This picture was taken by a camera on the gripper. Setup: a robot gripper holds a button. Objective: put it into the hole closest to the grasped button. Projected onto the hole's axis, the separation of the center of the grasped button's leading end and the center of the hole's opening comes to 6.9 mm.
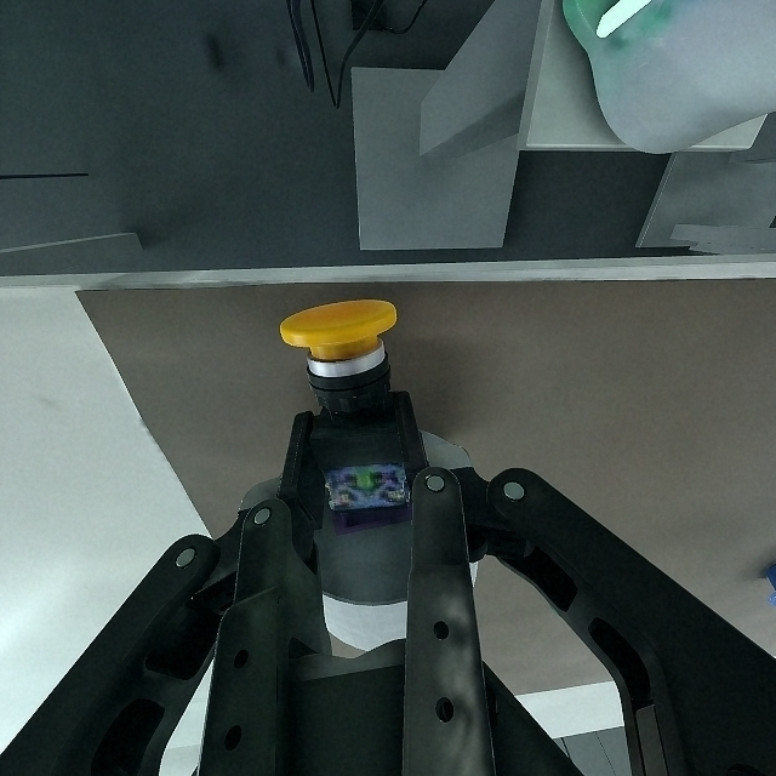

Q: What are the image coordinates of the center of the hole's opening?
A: (379, 489)

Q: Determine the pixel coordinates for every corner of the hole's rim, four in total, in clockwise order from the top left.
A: (337, 472), (413, 458), (430, 510), (338, 528)

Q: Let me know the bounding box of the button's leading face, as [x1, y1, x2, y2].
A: [329, 460, 414, 514]

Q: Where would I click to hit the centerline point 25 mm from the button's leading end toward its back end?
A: (364, 440)

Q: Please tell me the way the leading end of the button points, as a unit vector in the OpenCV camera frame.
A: [0.13, 0.88, 0.46]

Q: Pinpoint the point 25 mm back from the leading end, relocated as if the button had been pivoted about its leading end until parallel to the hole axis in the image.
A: (366, 443)

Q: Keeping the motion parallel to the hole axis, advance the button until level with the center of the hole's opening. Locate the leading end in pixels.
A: (375, 495)

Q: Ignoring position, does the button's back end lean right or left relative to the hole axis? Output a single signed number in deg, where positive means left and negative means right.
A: +1

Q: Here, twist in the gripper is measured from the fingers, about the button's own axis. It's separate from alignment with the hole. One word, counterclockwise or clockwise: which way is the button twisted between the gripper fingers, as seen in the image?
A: clockwise

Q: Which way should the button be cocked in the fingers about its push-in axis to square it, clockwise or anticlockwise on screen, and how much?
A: anticlockwise, 4°

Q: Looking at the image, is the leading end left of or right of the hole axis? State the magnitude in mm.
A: 2.6 mm left

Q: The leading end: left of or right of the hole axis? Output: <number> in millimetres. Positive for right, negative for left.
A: -2.6

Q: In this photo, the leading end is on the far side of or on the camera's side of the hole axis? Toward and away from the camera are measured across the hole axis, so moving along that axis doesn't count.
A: camera's side

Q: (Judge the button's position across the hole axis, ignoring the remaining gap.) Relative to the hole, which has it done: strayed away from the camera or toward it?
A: toward

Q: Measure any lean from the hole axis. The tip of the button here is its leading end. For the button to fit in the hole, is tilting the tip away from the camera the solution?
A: Yes

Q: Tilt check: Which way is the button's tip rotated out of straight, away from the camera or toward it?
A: The tip is rotated 5° toward the camera.

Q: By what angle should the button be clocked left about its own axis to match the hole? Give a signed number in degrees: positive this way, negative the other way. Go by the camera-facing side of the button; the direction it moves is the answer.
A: -10

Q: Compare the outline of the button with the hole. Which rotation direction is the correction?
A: Counterclockwise

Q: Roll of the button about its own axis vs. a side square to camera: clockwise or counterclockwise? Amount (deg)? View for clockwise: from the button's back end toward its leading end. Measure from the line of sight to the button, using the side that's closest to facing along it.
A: 12 degrees clockwise

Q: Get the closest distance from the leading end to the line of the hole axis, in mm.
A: 3.7
